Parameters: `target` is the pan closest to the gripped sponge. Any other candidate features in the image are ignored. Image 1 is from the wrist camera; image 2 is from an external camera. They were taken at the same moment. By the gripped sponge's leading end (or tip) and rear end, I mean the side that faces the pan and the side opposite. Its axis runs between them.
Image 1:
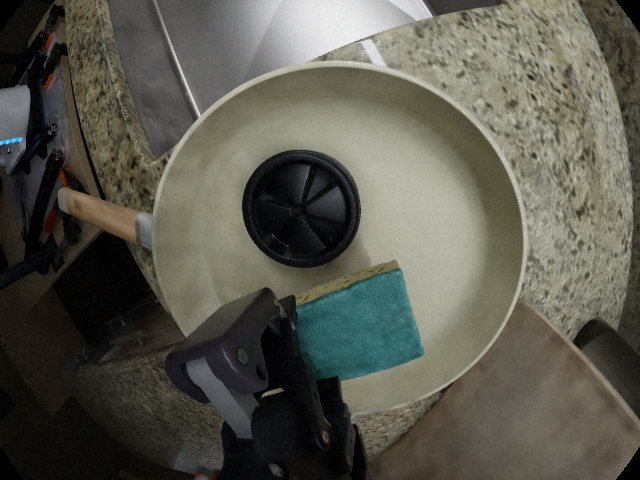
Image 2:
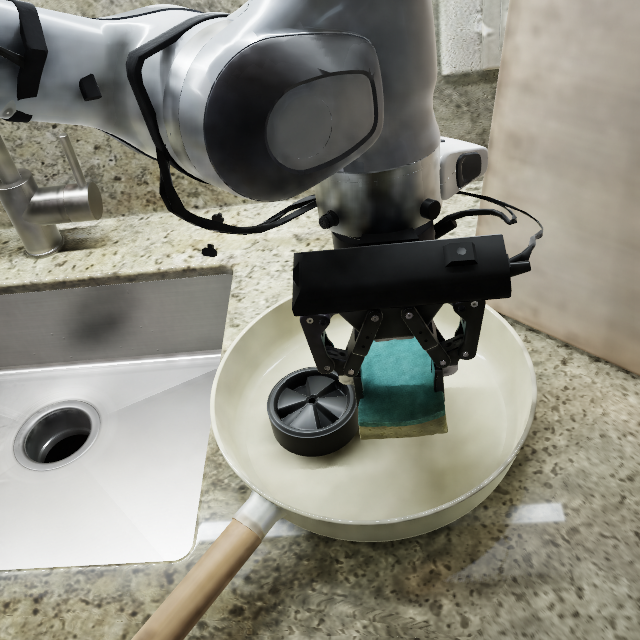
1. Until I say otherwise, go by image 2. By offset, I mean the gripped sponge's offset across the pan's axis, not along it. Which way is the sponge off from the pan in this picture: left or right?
right
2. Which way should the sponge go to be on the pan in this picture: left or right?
left
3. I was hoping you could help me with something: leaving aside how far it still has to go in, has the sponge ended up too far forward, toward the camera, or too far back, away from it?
forward
